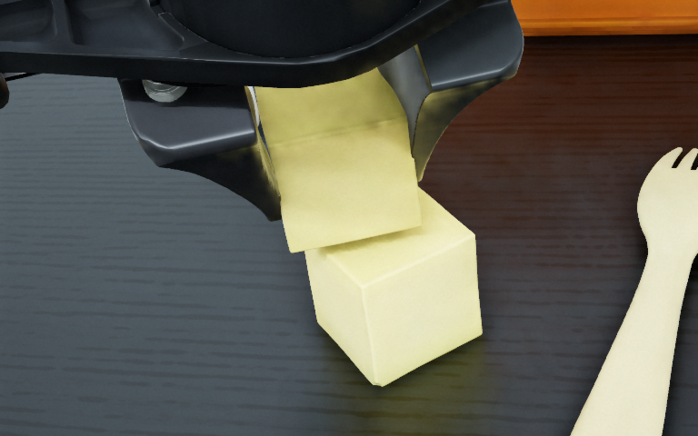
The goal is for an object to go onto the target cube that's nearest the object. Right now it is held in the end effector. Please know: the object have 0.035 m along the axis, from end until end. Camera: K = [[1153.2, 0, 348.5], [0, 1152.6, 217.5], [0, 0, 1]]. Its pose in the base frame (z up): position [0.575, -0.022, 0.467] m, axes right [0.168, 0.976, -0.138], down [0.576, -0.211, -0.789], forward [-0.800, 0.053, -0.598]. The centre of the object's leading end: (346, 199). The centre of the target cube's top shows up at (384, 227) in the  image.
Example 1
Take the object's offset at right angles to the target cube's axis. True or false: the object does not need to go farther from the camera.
True

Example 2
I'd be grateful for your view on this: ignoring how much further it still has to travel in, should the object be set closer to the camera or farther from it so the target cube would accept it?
closer

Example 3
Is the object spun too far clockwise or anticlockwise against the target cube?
clockwise

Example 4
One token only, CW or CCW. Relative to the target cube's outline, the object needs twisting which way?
CCW

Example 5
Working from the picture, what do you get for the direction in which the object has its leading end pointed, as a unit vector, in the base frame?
[-0.08, 0.00, -1.00]

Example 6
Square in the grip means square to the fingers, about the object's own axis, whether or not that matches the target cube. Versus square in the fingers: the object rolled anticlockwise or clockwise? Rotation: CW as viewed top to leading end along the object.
clockwise

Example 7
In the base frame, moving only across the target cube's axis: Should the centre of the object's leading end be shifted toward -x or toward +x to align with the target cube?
+x

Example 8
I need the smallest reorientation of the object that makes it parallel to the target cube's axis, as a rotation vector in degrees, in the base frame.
[0, -5, 0]

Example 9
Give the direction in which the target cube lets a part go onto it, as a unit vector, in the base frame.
[0.00, 0.00, -1.00]

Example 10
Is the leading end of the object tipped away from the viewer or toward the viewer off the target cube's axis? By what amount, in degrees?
away, 5°

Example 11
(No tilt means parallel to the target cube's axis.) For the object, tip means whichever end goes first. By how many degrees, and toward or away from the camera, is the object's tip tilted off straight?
5 degrees, away from the camera.

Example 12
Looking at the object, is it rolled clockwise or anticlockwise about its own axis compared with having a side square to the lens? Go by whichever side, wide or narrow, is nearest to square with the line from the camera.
anticlockwise

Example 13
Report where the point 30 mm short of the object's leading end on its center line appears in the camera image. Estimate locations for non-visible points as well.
(330, 107)

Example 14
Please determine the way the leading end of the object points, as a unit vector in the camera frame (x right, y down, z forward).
[0.12, 0.74, 0.66]

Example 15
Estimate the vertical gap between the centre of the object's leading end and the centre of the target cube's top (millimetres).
6.8 mm

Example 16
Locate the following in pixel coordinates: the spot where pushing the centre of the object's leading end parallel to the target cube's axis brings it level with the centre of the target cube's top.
(349, 220)
